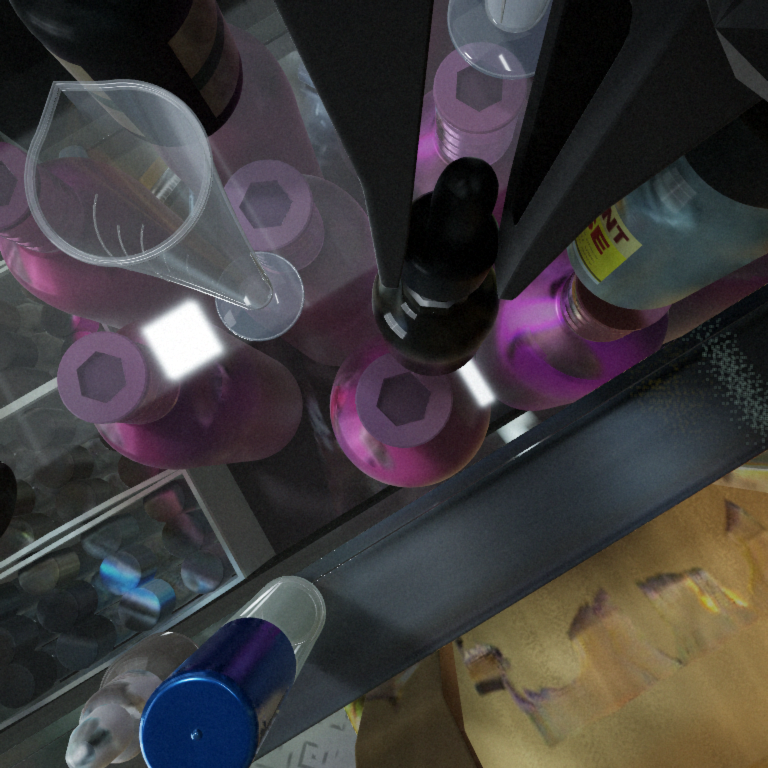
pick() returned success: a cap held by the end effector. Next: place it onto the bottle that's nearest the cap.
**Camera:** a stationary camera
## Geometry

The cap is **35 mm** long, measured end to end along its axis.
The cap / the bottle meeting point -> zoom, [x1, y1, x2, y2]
[350, 150, 540, 340]
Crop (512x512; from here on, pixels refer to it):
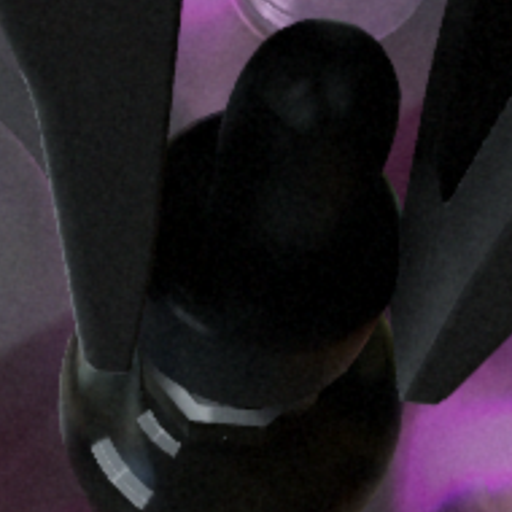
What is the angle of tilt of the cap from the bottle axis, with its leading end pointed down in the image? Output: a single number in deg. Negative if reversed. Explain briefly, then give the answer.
Leading end at [245, 290]
30 mm back along its center line: [317, 103]
If it were straight, that would be at [258, 171]
The difference has a component of 70.7 px up in the image
At about 14.25 px/mm, that's 70.7 / 14.25 = 5.0 mm
Its rear end leans asin(5.0 / 30) = 10° that way, so its leading end points down in the image
So: +10
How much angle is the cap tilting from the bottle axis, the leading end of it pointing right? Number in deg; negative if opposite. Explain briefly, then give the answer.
Leading end at [245, 290]
30 mm back along its center line: [317, 103]
If it were straight, that would be at [258, 171]
The difference has a component of 60.9 px right
At about 14.7 px/mm, that's 60.9 / 14.7 = 4.1 mm
Its rear end leans asin(4.1 / 30) = 8° that way, so its leading end points left
So: -8
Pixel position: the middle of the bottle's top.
[236, 334]
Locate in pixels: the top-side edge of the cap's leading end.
[241, 173]
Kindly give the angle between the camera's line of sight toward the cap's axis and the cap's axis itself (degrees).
27°
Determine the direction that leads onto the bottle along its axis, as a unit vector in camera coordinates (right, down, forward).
[0.06, 0.08, 0.99]
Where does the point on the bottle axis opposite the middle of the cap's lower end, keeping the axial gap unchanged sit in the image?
[237, 316]
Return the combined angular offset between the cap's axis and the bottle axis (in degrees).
12°
